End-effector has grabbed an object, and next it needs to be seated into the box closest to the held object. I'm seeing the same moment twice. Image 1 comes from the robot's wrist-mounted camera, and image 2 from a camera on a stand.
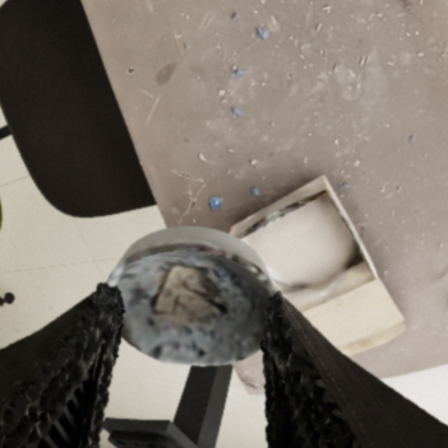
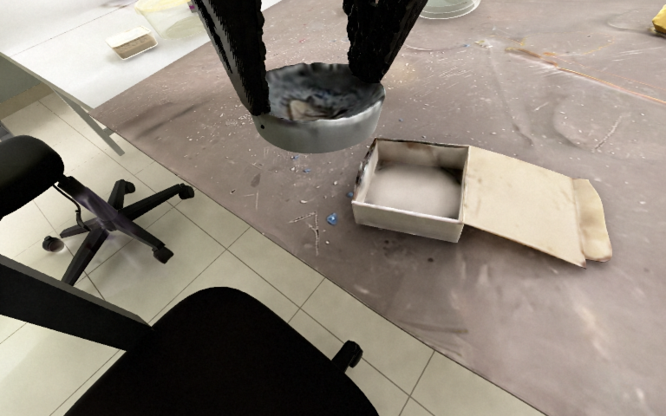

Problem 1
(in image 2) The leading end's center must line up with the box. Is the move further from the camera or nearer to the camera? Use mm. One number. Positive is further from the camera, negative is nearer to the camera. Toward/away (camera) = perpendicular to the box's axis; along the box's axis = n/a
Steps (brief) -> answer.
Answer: Image 2: leading end at (315, 120), box at (413, 173)
Image 1: leading end at (192, 289), box at (304, 264)
Let g be the gap along the axis, d the offset away from image 2's camera, and s the offset to the right in image 2
s ≈ -42.2 mm
In image 2 it looks 19.4 mm out along the axis: 0.69 g + 0.71 d + 0.14 s = 19.4
In image 1 it looks 6.6 mm out along the axis: 0.58 g - 0.56 d + 0.58 s = 6.6
Solving: g = 45.4 mm, d = -8.5 mm
Final answer: 8.5
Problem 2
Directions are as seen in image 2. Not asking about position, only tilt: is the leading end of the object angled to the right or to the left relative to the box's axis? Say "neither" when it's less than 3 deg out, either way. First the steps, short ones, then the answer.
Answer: Leading end at (315, 120)
10 mm back along its center line: (314, 96)
If it were straight, that would be at (310, 98)
The difference has a component of 4.1 px to the right
At about 2.6 px/mm, that's 4.1 / 2.6 = 1.6 mm
Its back end leans asin(1.6 / 10) = 9° that way, so its leading end points to the left
Final answer: Left
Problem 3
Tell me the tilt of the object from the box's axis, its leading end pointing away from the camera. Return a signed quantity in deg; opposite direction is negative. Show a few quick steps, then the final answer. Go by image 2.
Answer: Leading end at (315, 120)
10 mm back along its center line: (314, 96)
If it were straight, that would be at (310, 98)
The difference has a component of 1.6 px further from the camera
At about 1.49 px/mm, that's 1.6 / 1.49 = 1.1 mm
Its back end leans asin(1.1 / 10) = 6° that way, so its leading end points nearer to the camera
Final answer: -6
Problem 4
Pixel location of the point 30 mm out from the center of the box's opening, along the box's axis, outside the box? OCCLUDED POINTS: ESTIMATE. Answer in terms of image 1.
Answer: (306, 310)
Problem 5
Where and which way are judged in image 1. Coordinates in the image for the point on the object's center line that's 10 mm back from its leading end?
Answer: (190, 310)
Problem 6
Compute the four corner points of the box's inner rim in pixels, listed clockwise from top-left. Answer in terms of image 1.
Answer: (226, 246), (327, 192), (376, 280), (284, 319)
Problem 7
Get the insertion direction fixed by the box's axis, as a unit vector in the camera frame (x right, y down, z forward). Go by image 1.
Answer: [0.23, -0.43, 0.87]
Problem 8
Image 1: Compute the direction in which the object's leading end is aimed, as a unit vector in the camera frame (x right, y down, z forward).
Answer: [0.04, -0.44, 0.90]
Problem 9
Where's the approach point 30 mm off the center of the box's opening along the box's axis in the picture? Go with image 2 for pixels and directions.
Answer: (417, 126)
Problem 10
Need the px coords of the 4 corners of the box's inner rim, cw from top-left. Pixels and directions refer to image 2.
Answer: (376, 138), (470, 146), (462, 220), (352, 202)
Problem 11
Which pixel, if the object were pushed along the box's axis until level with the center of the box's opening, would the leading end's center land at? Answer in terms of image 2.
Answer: (333, 192)
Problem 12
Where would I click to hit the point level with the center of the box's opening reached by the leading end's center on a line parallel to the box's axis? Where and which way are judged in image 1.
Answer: (218, 221)
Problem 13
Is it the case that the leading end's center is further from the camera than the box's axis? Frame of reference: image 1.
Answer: No
